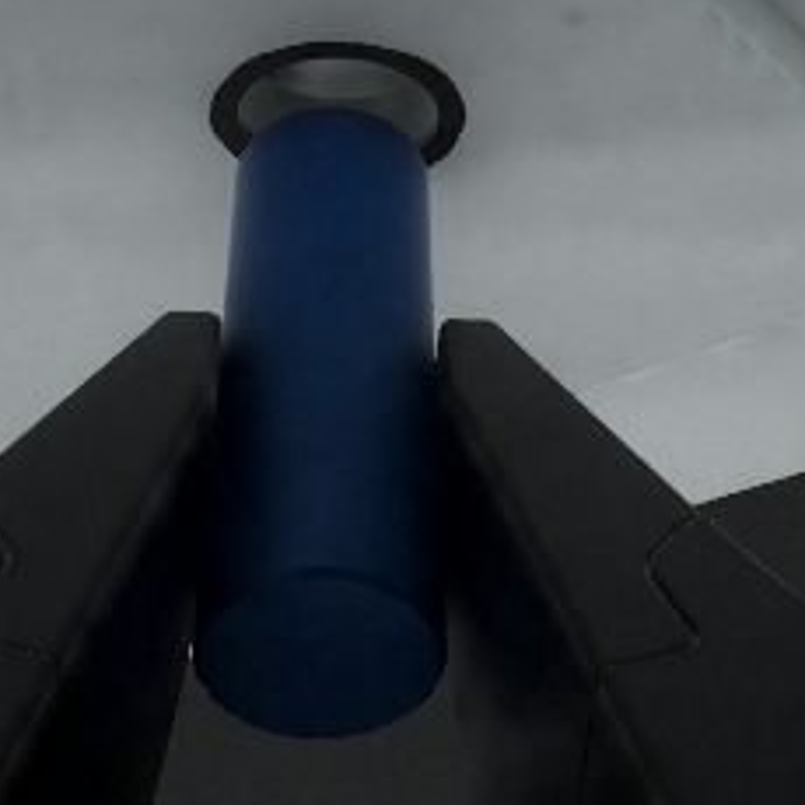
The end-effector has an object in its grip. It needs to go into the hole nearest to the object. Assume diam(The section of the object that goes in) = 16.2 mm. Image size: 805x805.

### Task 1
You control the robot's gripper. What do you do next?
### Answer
Tilt the object's tail end 20° farther from the camera, pivoting on its leading end. Then slide it straight in.

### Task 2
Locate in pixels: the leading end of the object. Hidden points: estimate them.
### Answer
[332, 181]

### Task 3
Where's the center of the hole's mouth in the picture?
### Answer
[338, 117]

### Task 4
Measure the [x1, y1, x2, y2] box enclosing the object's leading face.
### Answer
[235, 102, 428, 255]

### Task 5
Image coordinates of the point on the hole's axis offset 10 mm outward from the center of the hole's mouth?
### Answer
[335, 217]

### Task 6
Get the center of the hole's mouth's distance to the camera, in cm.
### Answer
17.8 cm

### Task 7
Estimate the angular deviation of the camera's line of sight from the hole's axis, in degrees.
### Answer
56

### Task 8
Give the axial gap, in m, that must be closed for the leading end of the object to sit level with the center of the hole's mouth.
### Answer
0.006 m

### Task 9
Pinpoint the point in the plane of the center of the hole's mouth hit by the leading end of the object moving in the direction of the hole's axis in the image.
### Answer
[334, 118]

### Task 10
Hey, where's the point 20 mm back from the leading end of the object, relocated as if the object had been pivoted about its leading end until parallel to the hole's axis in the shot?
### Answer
[325, 399]
